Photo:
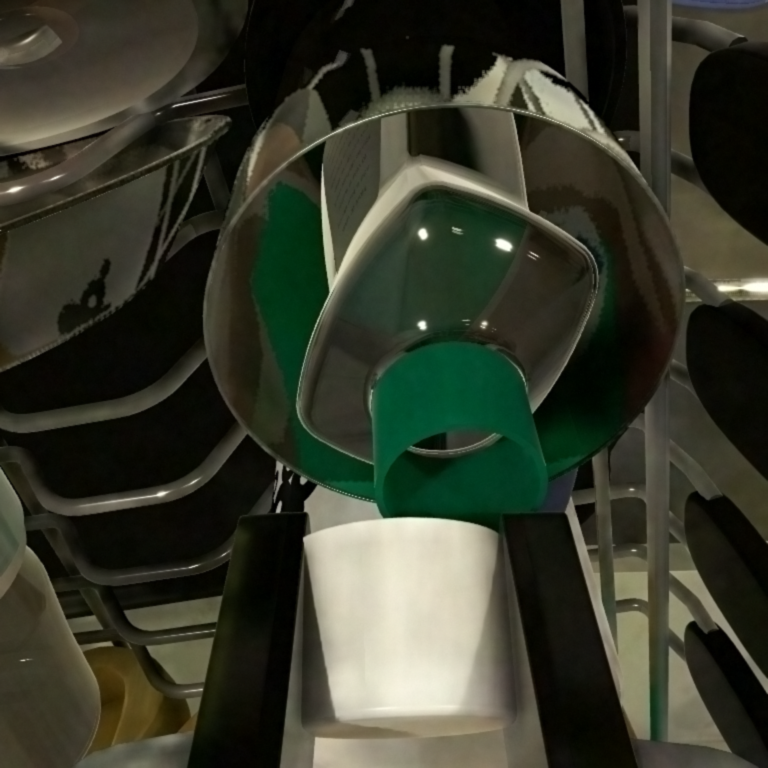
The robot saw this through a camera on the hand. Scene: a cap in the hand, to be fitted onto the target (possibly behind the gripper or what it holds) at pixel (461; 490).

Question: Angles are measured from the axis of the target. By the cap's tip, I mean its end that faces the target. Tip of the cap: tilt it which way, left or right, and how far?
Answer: 2° to the left

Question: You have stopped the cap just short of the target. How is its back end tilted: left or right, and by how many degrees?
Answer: Left, 2°

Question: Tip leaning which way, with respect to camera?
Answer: Toward the camera.

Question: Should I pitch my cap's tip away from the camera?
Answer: Yes.

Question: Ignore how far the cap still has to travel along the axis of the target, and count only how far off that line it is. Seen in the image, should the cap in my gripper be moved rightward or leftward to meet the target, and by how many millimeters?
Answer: Rightward, 7.7 mm

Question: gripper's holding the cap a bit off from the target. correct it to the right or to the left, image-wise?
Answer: to the right

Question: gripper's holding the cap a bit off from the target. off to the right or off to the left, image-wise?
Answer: to the left
